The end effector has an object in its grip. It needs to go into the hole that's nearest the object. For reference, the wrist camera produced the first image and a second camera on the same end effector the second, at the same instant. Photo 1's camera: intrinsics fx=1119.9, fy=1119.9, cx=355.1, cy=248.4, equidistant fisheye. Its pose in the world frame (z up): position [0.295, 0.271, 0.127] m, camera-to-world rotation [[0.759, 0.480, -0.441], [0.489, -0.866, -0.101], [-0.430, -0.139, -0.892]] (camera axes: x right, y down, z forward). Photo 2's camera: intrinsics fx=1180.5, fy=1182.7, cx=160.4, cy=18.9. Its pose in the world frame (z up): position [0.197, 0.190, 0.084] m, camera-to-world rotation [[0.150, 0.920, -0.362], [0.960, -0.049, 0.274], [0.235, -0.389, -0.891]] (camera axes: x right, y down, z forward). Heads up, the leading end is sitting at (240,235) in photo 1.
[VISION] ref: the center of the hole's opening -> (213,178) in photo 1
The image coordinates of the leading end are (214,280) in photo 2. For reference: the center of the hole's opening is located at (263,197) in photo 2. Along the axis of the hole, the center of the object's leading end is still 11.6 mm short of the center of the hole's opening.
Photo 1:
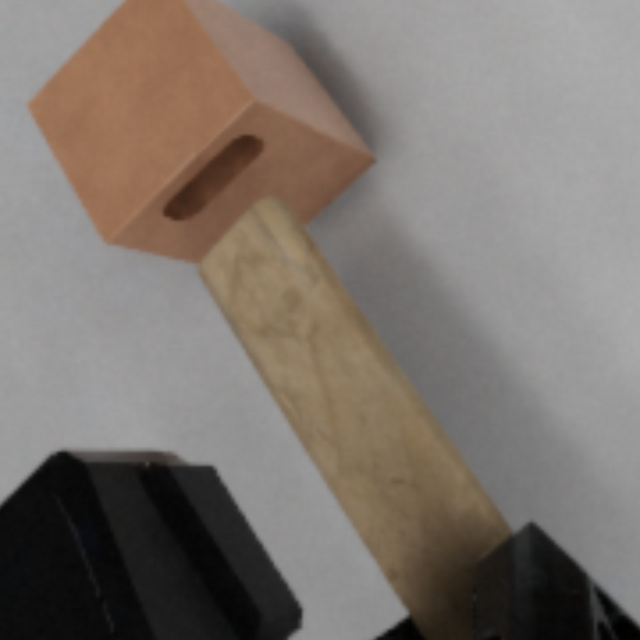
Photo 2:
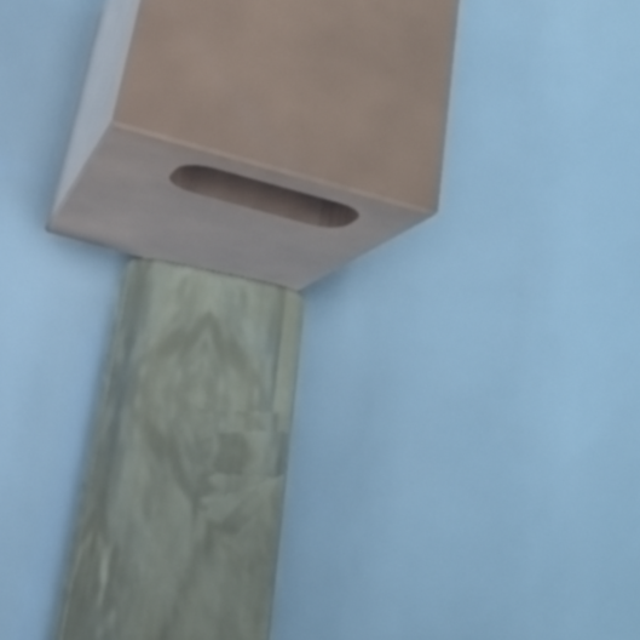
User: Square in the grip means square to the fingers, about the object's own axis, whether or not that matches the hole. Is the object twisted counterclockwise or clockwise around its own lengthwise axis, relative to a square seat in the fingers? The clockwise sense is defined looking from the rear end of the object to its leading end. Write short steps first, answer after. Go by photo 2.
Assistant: Across its leading end, its midline runs from (124,261) to (303,299)
Square in the fingers, that would run from (126,259) to (300,301)
So it's rolled about 6° counterclockwise
Final answer: counterclockwise

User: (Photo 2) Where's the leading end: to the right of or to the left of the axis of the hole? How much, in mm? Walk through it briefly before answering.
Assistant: Leading end at (214,280), hole at (263,197)
Gap along the axis ≈ 11.6 mm
Pushed straight in, it lands at (229,198)
Its miss has a component of 33.6 px left
Scale that way ≈ 7.34 px/mm
Offset = 33.6 / 7.34 = 4.6 mm
Final answer: left, 4.6 mm

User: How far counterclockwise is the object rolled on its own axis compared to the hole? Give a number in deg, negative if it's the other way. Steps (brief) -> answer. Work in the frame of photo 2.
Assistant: Across its leading end, its midline runs from (124,261) to (303,299)
Matched to the hole, that would run from (126,258) to (300,302)
So it's rolled about 6° counterclockwise
Final answer: 6

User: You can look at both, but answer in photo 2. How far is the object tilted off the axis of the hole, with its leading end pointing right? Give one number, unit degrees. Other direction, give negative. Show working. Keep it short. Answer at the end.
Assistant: Leading end at (214,280)
30 mm back along its center line: (178,518)
If it were straight, that would be at (170,519)
The difference has a component of 8.3 px right
At about 8.23 px/mm, that's 8.3 / 8.23 = 1.0 mm
Its rear end leans asin(1.0 / 30) = 2° that way, so its leading end points left
Final answer: -2

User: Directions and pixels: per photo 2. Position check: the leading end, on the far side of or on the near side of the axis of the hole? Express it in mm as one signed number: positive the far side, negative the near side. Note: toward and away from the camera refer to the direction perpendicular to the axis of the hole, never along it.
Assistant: 3.3

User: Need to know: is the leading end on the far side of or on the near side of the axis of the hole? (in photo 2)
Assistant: far side

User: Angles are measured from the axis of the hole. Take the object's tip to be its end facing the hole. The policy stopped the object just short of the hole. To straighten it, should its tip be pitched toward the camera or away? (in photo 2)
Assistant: Its tip should be pitched toward the camera.
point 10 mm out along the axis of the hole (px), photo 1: (237,214)
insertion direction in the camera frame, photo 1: [-0.54, -0.75, 0.38]
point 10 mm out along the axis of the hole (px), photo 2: (251,269)
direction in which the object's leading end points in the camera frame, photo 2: [0.17, -0.85, 0.50]
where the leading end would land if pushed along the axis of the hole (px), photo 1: (212,193)

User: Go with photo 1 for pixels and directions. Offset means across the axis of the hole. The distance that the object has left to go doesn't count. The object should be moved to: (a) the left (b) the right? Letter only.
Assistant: b

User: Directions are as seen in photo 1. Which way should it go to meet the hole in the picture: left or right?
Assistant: Right
